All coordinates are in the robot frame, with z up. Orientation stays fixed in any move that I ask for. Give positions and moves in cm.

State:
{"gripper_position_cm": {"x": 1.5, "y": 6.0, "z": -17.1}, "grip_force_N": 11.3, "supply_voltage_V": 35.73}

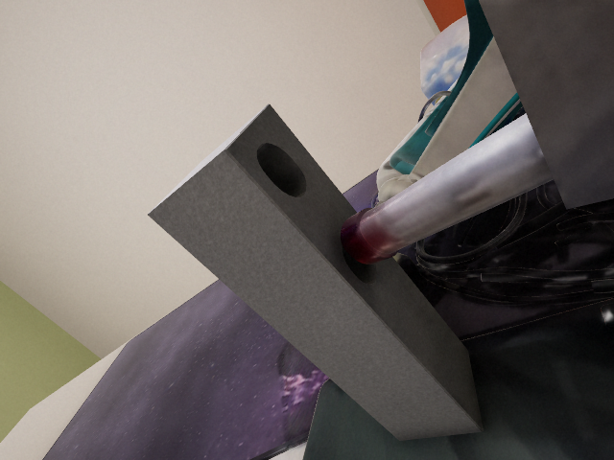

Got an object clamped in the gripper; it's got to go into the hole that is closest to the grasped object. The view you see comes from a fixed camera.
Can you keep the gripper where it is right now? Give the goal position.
{"x": 1.5, "y": 6.0, "z": -17.1}

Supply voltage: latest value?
35.73 V
